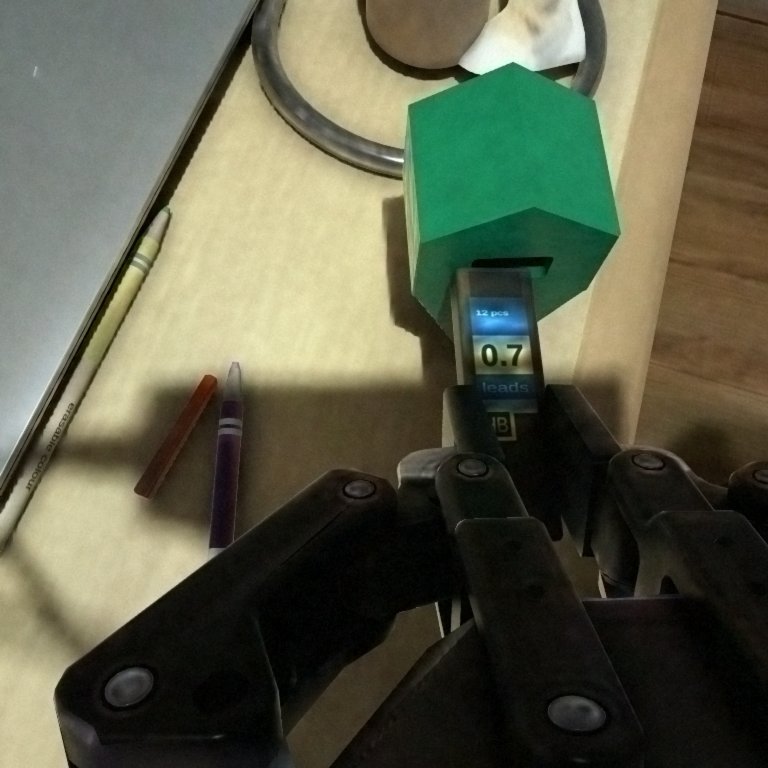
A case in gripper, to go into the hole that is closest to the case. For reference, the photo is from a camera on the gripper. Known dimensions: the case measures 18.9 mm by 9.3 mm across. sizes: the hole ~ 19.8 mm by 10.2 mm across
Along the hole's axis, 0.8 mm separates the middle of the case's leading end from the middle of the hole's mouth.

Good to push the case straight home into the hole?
No. Roll the case 3.9° anticlockwise, as seen from its tail end. Shift the case 5.2 mm to the right. Then guide it straight in.
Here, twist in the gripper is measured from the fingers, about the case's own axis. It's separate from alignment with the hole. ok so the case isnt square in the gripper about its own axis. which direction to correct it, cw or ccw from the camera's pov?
ccw
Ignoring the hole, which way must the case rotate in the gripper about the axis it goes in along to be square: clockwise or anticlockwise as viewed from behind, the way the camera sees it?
anticlockwise
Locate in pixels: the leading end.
(489,274)
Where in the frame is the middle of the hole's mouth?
(510,268)
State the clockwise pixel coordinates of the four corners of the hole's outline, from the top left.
(473,259), (555,256), (545,277), (467,279)
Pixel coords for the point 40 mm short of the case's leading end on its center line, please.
(505,430)
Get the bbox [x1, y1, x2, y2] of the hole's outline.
[467, 256, 555, 279]
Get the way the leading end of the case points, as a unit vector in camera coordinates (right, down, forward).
[-0.04, -0.94, 0.34]
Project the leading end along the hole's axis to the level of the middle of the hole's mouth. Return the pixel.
(489,271)
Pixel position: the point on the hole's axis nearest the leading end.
(510,271)
